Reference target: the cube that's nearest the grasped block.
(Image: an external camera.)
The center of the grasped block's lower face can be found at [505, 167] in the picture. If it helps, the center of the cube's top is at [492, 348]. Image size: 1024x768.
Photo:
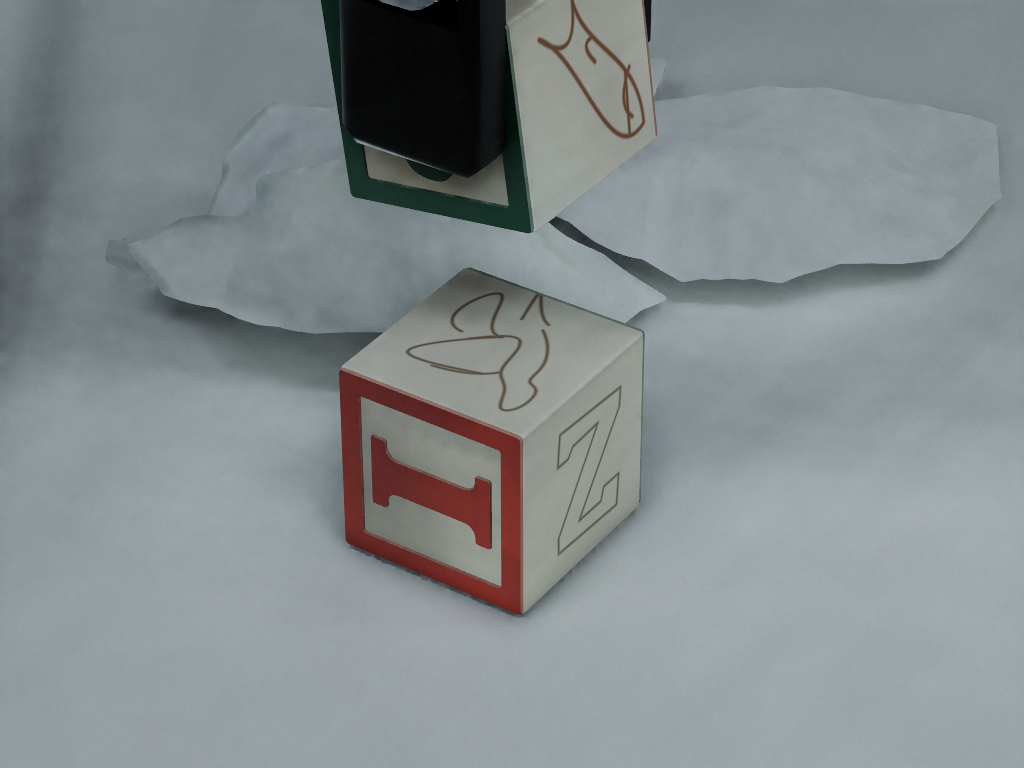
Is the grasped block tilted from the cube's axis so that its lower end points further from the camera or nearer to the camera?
Nearer
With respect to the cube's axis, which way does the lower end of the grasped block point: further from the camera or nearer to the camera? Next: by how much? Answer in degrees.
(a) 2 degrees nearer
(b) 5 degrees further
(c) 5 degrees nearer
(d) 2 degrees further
c
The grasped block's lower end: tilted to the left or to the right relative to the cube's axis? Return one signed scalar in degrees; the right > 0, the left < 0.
+6
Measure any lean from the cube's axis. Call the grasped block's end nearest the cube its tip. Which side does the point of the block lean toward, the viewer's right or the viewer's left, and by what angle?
The viewer's right, 6°
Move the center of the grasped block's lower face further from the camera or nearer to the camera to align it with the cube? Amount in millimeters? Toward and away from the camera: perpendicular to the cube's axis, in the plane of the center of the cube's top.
Nearer, 11 mm
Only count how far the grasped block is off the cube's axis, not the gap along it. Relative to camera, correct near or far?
Near
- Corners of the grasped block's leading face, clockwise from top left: [349, 197], [479, 104], [659, 137], [533, 236]
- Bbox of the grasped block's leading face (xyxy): [349, 104, 659, 236]
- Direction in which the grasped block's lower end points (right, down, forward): [0.11, 0.86, 0.49]
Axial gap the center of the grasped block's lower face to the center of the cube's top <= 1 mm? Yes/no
No
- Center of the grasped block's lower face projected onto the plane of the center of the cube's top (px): [506, 302]
